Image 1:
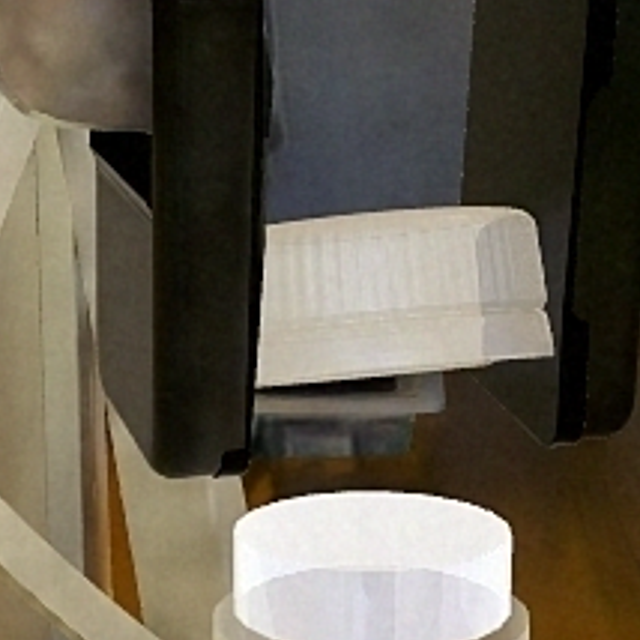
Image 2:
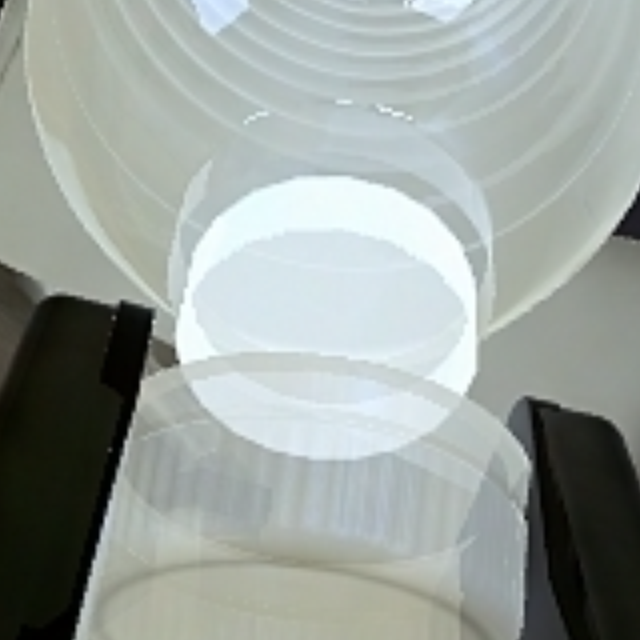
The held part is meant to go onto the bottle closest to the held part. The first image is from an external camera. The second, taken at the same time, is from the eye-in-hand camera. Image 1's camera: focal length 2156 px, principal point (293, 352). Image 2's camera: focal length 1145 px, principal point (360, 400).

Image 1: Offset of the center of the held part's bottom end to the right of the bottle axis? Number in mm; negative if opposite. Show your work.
Leading end at (376, 374), bottle at (372, 527)
Gap along the axis ≈ 12.4 mm
Pushed straight on, it lands at (375, 528)
Its miss has a component of 3.0 px to the right
Scale that way ≈ 12.72 px/mm
Offset = 3.0 / 12.72 = 0.2 mm
Final answer: 0.2
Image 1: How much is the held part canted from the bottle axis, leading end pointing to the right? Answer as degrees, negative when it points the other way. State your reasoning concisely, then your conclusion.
Leading end at (376, 374)
10 mm back along its center line: (364, 245)
If it were straight, that would be at (377, 246)
The difference has a component of 13.5 px to the left
At about 12.99 px/mm, that's 13.5 / 12.99 = 1.0 mm
Its rear end leans asin(1.0 / 10) = 6° that way, so its leading end points to the right
Final answer: 6
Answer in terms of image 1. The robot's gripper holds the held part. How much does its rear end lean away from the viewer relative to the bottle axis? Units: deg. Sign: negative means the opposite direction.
13
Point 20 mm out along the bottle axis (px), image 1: (374, 277)
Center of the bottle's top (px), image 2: (326, 355)
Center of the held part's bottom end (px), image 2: (313, 477)
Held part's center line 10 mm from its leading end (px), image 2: (296, 624)
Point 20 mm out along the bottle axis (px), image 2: (306, 572)
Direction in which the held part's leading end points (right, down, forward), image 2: [0.08, -0.83, 0.54]
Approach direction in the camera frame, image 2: [0.04, -0.67, 0.74]
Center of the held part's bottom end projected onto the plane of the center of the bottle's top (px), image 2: (324, 352)
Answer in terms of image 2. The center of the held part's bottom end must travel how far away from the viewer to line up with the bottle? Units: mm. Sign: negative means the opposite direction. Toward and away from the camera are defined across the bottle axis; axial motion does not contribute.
0.3
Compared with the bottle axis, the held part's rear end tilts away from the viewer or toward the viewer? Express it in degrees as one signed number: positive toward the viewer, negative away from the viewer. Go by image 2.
-15
